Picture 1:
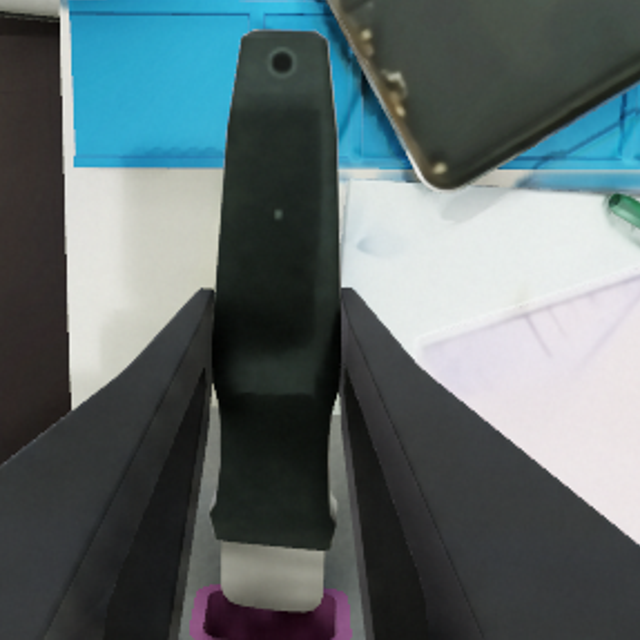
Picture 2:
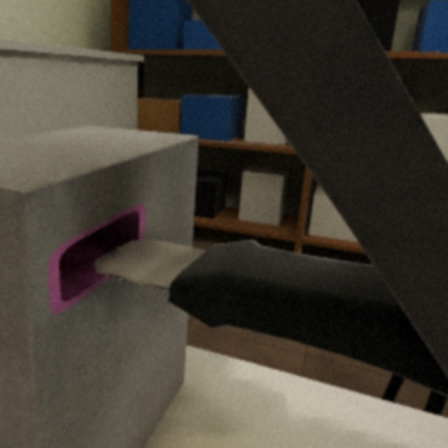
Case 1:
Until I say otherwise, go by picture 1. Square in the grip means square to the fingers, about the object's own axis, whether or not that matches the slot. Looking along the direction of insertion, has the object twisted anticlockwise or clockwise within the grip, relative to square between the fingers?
clockwise
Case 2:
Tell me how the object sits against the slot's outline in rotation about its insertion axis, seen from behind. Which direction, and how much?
Clockwise, 5 degrees
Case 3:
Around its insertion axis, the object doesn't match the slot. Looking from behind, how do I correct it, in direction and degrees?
Counter-clockwise by 5°
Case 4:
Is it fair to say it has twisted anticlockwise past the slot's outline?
No
